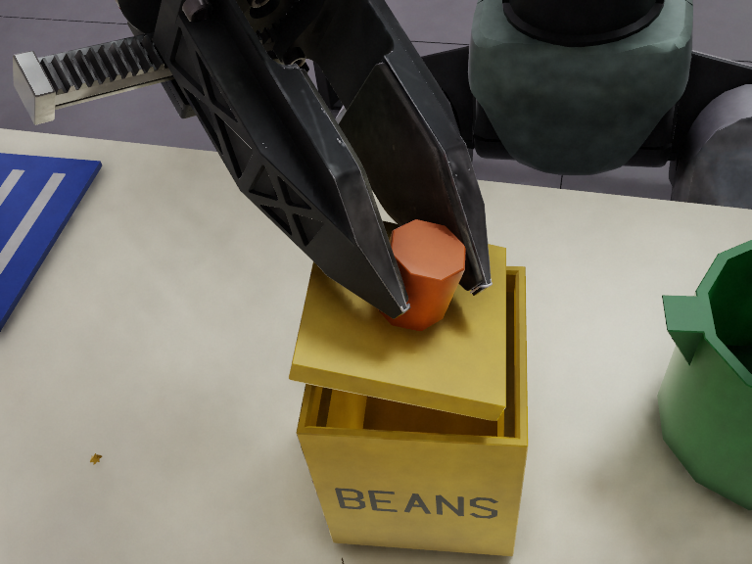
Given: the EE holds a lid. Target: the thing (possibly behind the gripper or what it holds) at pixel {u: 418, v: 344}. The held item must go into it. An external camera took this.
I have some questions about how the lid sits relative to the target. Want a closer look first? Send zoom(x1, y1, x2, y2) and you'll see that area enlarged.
zoom(250, 124, 690, 564)
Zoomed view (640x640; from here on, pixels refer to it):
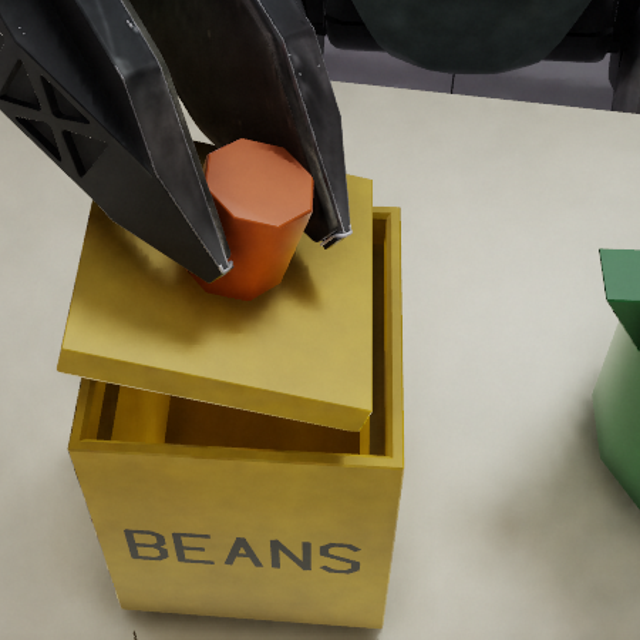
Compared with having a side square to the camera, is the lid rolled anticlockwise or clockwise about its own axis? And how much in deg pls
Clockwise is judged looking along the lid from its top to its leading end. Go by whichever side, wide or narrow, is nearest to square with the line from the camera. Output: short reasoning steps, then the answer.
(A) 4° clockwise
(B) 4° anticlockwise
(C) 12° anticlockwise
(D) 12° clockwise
Across its leading end, its midline runs from (81, 256) to (355, 313)
Square to the camera, that would run from (89, 235) to (352, 336)
So it's rolled about 12° anticlockwise
Answer: C
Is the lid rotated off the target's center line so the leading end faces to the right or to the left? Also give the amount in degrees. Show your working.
Leading end at (220, 285)
20 mm back along its center line: (250, 207)
If it were straight, that would be at (212, 204)
The difference has a component of 37.8 px to the right
At about 6.8 px/mm, that's 37.8 / 6.8 = 5.6 mm
Its top leans asin(5.6 / 20) = 16° that way, so its leading end points to the left
Answer: 16° left
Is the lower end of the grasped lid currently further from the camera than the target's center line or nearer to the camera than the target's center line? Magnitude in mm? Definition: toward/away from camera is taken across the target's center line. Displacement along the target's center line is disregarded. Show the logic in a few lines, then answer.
Leading end at (220, 285), target at (244, 319)
Gap along the axis ≈ 10.3 mm
Pushed straight in, it lands at (223, 322)
Its miss has a component of 0.6 px nearer to the camera
Scale that way ≈ 4.92 px/mm
Offset = 0.6 / 4.92 = 0.1 mm
Answer: 0.1 mm nearer
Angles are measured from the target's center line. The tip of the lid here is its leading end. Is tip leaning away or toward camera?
away
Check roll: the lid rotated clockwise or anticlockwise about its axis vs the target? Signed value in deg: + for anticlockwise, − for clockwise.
0
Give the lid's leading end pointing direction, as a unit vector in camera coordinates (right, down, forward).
[-0.20, 0.61, 0.76]
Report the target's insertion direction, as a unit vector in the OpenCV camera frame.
[0.09, 0.63, 0.77]
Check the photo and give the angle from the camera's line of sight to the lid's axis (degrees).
38
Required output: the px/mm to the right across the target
6.0
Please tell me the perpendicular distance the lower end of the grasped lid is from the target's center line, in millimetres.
3.5
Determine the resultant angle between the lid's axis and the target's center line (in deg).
16
